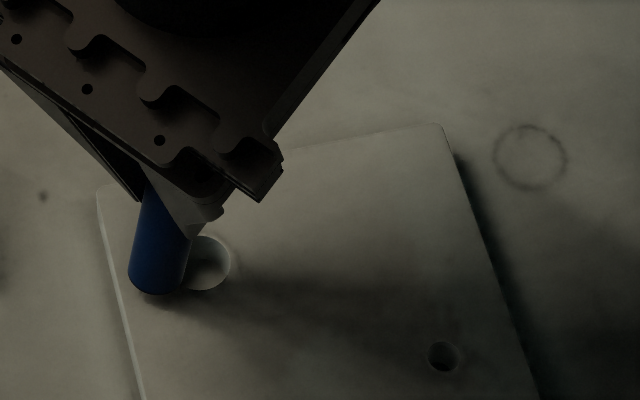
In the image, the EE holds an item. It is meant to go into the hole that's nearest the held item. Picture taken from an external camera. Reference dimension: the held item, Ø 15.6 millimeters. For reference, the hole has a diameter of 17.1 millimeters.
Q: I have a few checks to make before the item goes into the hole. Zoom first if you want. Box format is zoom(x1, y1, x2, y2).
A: zoom(10, 150, 260, 400)
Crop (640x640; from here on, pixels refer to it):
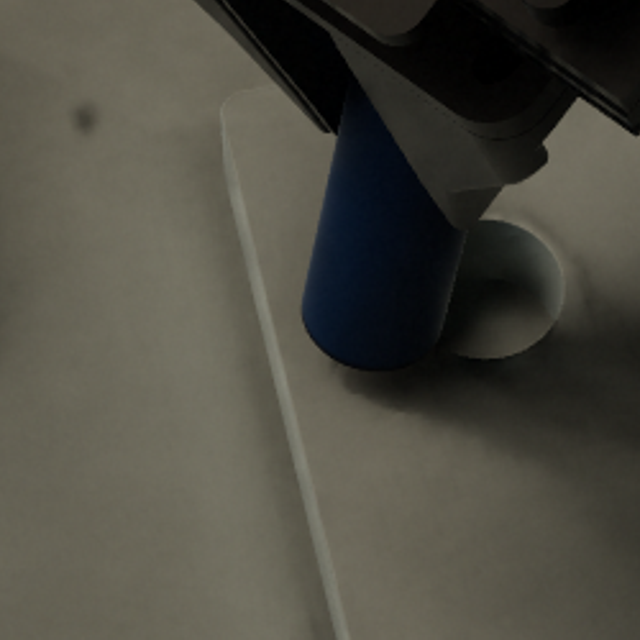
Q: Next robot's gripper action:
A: Tilt the item's top 8 degrees to the left and 8 degrees toward the viewer, pivoting on its leading end. Move the item 0.012 m to the right and 0.005 m away from the viewer. Then guide it straight in.
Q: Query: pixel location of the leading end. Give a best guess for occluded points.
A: (371, 315)
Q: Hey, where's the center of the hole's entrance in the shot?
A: (485, 288)
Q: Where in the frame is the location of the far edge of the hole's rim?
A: (485, 219)
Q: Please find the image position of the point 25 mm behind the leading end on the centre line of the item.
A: (404, 177)
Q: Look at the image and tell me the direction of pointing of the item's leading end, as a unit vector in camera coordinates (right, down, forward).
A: [-0.21, 0.61, 0.76]
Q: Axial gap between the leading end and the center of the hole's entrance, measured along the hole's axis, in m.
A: 0.003 m
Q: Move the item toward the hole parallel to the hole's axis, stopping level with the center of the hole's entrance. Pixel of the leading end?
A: (371, 330)
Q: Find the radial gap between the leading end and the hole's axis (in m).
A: 0.014 m
